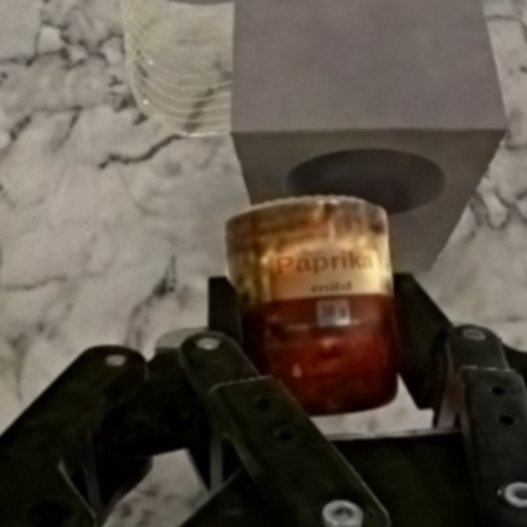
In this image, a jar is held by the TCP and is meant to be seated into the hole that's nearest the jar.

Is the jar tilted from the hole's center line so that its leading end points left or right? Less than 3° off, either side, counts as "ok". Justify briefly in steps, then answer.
Leading end at (303, 210)
50 mm back along its center line: (319, 392)
If it were straight, that would be at (303, 393)
The difference has a component of 14.2 px right
At about 3.8 px/mm, that's 14.2 / 3.8 = 3.7 mm
Its rear end leans asin(3.7 / 50) = 4° that way, so its leading end points left
=> Left
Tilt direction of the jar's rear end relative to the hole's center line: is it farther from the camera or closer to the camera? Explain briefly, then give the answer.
If it were straight, the jar would be seen about 68° from end-on
It's seen about 77° from end-on
Its rear end leans 77 - 68 = 9° farther from the camera, so its leading end points closer to the camera
=> Farther
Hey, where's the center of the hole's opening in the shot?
(364, 186)
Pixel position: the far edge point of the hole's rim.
(362, 217)
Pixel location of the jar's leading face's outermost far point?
(306, 225)
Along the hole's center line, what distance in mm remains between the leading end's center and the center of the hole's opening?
7.2 mm
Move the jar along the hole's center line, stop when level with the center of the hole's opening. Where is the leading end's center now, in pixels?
(303, 187)
